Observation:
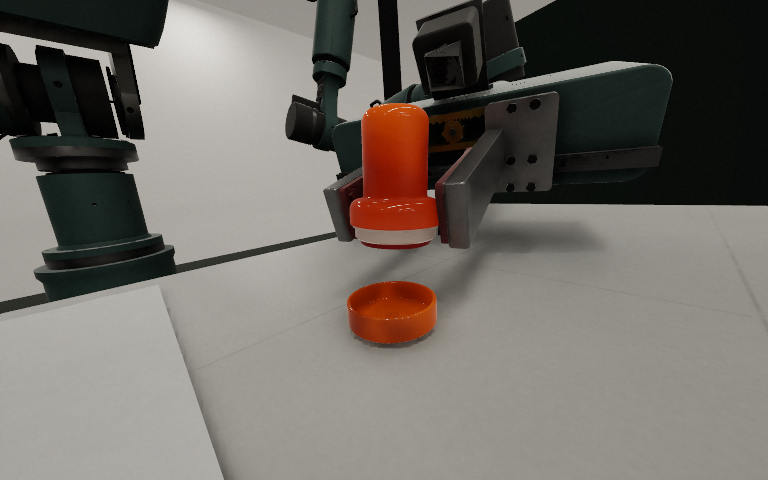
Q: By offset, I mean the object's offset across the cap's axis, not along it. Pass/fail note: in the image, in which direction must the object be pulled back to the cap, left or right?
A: Left

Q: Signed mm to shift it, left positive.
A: 2 mm

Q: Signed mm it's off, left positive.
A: -2 mm

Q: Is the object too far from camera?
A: Yes

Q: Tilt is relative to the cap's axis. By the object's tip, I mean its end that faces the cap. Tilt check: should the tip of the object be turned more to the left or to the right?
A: right

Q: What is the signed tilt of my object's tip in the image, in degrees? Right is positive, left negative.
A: -3°
